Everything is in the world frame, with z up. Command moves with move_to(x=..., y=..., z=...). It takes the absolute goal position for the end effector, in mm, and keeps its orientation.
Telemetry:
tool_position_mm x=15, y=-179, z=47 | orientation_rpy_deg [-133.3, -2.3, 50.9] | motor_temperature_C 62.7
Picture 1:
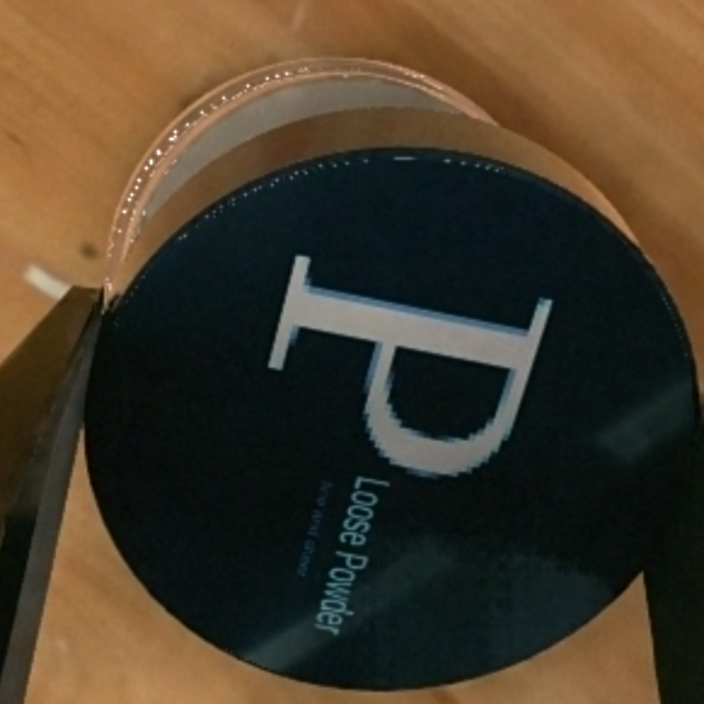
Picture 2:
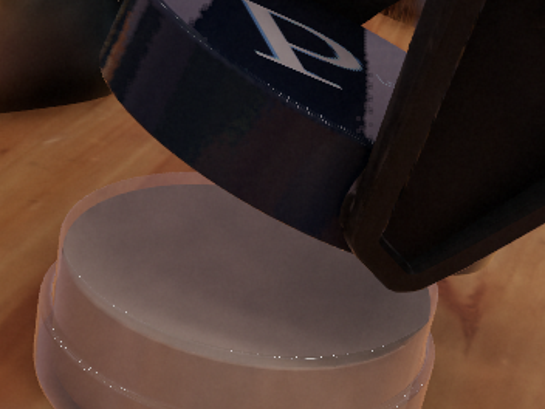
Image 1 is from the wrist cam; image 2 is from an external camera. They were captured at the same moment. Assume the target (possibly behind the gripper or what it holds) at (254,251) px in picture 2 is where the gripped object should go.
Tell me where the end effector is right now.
x=15, y=-179, z=47
